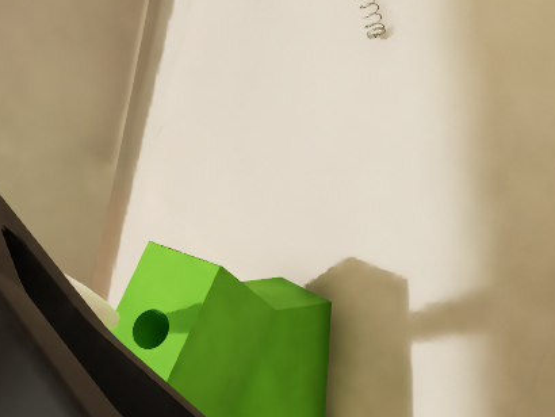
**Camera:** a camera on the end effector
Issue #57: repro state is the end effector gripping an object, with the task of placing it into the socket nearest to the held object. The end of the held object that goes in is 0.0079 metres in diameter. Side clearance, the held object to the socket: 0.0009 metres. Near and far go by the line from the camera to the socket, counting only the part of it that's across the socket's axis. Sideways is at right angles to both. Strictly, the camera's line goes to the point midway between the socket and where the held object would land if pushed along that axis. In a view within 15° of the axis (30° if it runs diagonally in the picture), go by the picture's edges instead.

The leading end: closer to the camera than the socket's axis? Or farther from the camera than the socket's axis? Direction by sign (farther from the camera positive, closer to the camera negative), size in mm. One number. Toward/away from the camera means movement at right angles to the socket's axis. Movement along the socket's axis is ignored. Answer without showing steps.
3.9

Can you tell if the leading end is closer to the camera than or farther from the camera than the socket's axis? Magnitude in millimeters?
farther, 3.9 mm
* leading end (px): (111, 319)
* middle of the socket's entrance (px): (150, 329)
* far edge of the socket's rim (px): (135, 320)
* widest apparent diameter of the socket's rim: 42 px
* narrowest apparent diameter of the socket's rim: 35 px
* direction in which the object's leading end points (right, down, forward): [0.42, 0.26, 0.87]
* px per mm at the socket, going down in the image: 4.3
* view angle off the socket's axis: 34°

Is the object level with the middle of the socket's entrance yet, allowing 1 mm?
no
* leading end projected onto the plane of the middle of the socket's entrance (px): (133, 331)
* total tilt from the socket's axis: 8°
